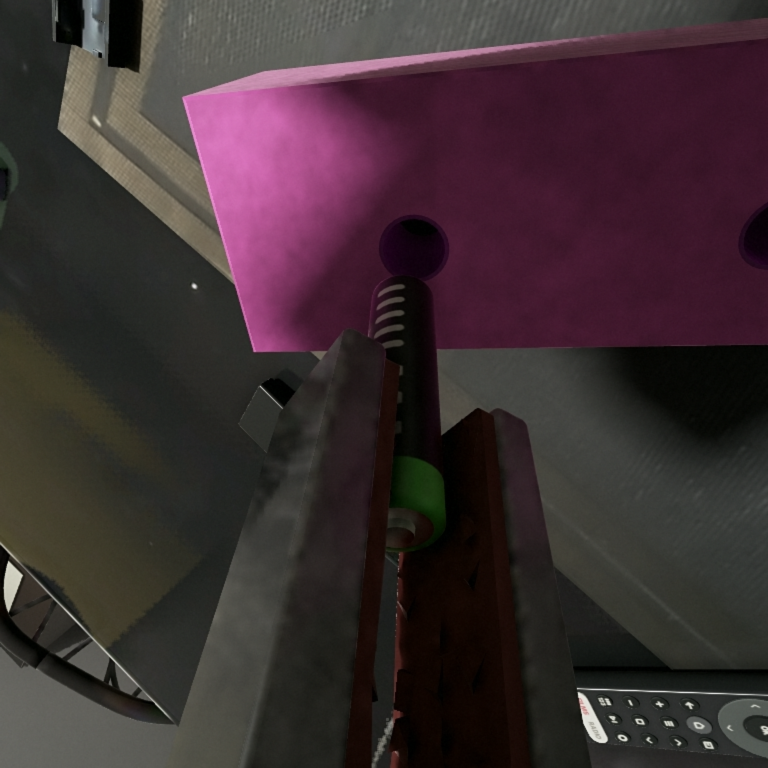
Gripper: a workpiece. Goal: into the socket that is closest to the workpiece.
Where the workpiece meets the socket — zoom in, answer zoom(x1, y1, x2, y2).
zoom(240, 160, 590, 510)
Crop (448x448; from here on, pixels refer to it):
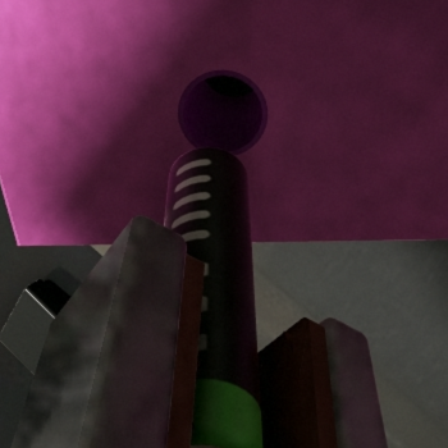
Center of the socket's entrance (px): (222, 115)
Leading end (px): (208, 179)
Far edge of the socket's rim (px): (214, 151)
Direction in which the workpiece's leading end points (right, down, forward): [0.04, -0.67, 0.74]
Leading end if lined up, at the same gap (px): (205, 193)
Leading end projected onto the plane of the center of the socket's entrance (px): (225, 102)
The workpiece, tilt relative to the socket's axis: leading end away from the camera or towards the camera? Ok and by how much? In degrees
6° towards
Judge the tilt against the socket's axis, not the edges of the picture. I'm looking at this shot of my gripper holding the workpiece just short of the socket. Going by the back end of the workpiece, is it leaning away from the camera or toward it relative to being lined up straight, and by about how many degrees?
Away from the camera, 6°
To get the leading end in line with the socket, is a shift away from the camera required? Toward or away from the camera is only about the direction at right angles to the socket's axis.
Yes
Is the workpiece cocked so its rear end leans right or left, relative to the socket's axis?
Right
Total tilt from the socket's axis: 8°
